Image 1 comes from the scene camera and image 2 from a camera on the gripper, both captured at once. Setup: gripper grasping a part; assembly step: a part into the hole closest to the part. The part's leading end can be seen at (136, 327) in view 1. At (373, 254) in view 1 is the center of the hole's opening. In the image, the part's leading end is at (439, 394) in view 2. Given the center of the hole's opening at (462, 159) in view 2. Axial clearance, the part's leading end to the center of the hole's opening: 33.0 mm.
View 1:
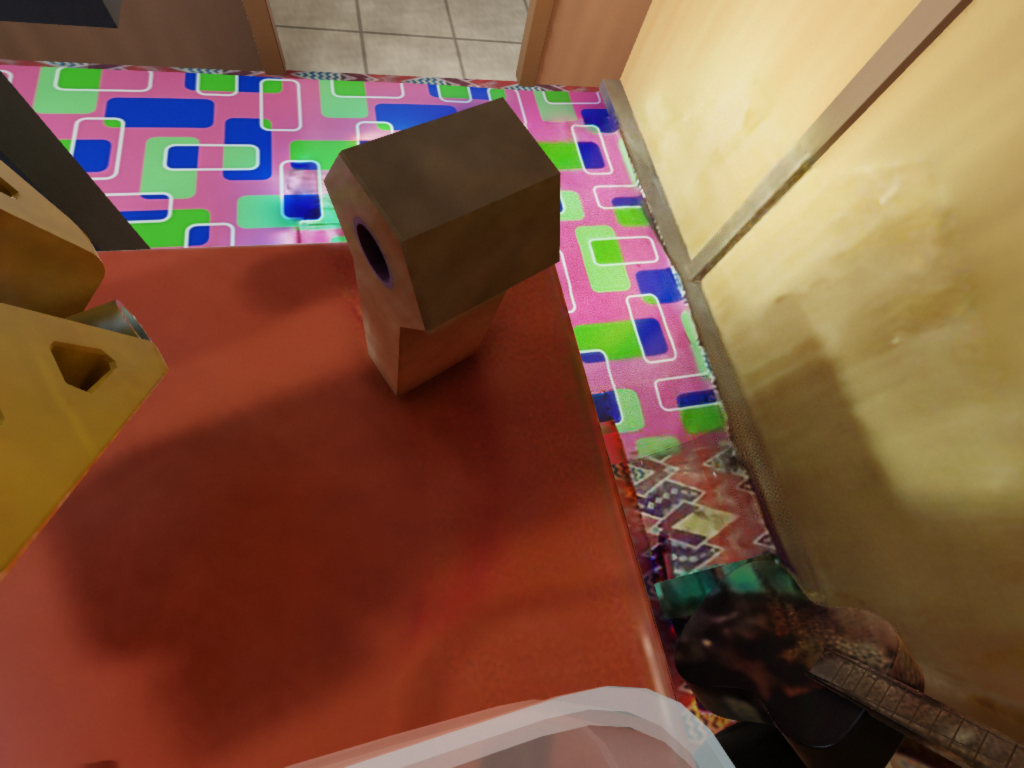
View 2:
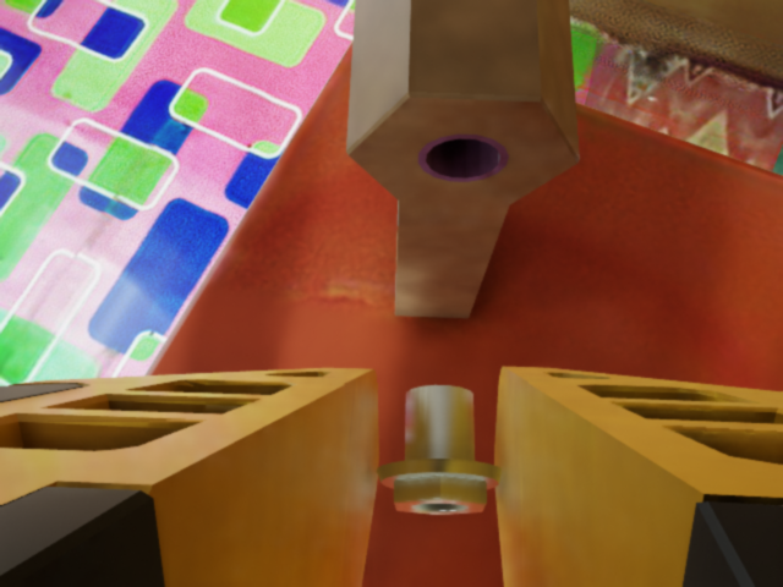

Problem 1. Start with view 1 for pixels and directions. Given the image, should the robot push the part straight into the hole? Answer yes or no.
No. Tilt the part's back end 2° away from the viewer, pivoting on its leading end. Move the part 3.3 mm toward the bottom of the picture. Then slide it straight in.
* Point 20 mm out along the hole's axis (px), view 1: (249, 307)
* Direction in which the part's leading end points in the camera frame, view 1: [0.77, -0.49, 0.40]
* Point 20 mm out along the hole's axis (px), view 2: (463, 297)
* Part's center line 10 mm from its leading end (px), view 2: (439, 480)
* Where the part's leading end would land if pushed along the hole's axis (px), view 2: (441, 152)
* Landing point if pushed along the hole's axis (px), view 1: (362, 234)
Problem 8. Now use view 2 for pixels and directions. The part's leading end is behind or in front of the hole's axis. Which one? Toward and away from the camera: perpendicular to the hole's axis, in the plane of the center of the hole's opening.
In front
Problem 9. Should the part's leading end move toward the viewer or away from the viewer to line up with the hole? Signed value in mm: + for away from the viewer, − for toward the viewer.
+1.7
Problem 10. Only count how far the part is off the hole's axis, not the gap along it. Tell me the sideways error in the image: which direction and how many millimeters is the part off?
Left, 2.9 mm
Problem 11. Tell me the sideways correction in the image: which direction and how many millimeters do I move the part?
Right, 2.9 mm
